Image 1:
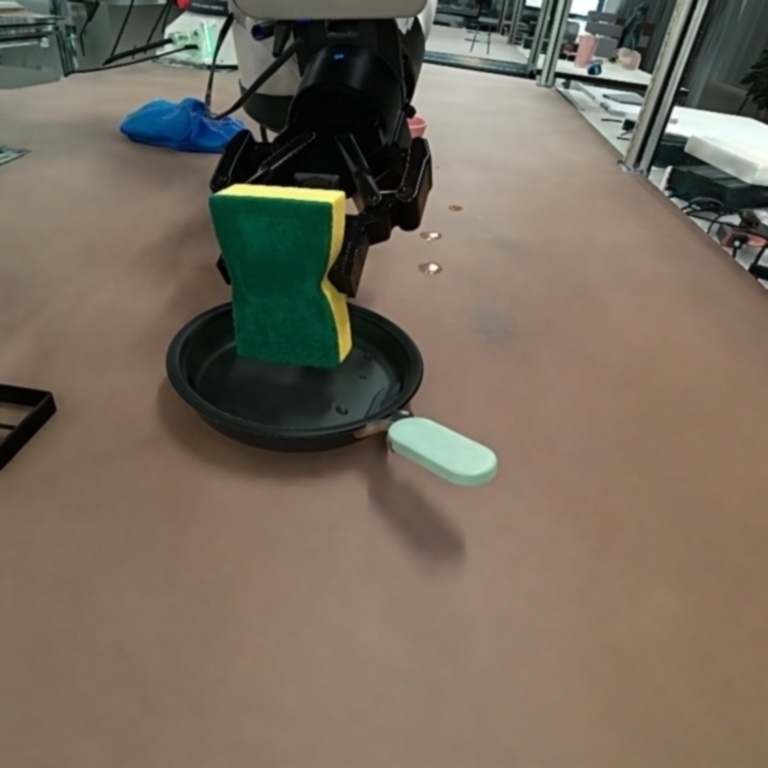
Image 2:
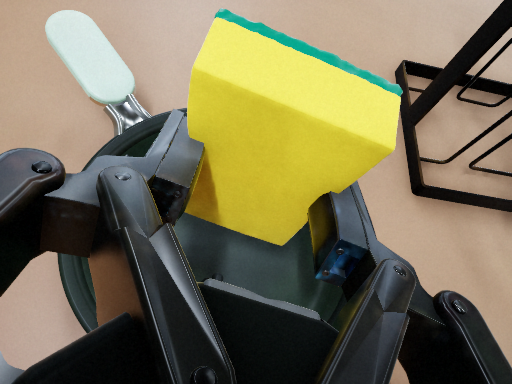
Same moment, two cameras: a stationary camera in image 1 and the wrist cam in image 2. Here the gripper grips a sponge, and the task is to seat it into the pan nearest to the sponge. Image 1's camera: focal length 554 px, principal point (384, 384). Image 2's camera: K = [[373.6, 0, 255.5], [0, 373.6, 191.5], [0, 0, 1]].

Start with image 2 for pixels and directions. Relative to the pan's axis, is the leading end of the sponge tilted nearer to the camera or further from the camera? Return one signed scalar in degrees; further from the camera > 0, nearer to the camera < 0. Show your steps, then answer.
Leading end at (236, 207)
50 mm back along its center line: (266, 162)
If it were straight, that would be at (253, 157)
The difference has a component of 0.5 px nearer to the camera
At about 1.88 px/mm, that's 0.5 / 1.88 = 0.3 mm
Its top leans asin(0.3 / 50) = 0° that way
Answer: 0

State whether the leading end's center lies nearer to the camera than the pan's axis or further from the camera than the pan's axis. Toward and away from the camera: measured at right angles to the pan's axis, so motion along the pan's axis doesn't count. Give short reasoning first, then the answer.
Image 2: leading end at (236, 207), pan at (224, 223)
Image 1: leading end at (289, 353), pan at (300, 351)
Let g be the gap along the axis, d the offset away from image 2's camera, and s the offset to the right in image 2
s ≈ 3.8 mm
In image 2 it looks 10.6 mm out along the axis: 0.41 g + 0.91 d - 0.02 s = 10.6
In image 1 it looks -1.6 mm out along the axis: 0.84 g - 0.51 d + 0.2 s = -1.6
Solving: g = 3.4 mm, d = 10.2 mm
Answer: further

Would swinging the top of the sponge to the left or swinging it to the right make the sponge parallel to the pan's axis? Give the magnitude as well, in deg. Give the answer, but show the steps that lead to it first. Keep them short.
Leading end at (236, 207)
50 mm back along its center line: (266, 162)
If it were straight, that would be at (253, 157)
The difference has a component of 13.4 px to the right
At about 2.3 px/mm, that's 13.4 / 2.3 = 5.8 mm
Its top leans asin(5.8 / 50) = 7° that way, so its leading end points to the left
Answer: 7° left

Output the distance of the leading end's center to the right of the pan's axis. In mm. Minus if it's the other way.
3.8

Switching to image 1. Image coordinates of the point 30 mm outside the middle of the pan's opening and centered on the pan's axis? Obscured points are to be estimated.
(301, 312)

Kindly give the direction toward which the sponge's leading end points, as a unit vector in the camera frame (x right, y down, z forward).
[0.00, 0.83, 0.56]

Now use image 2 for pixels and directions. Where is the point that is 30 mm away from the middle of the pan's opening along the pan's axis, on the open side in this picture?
(231, 198)

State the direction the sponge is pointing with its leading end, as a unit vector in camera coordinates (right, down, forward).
[-0.30, 0.42, 0.85]

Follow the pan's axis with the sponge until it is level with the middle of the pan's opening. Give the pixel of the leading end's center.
(235, 209)

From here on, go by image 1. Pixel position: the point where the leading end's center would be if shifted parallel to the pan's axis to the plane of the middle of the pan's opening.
(288, 358)

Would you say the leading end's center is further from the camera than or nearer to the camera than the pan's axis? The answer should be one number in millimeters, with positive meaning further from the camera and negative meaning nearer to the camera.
-8.0

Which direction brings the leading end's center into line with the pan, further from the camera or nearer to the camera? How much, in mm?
8.0 mm further
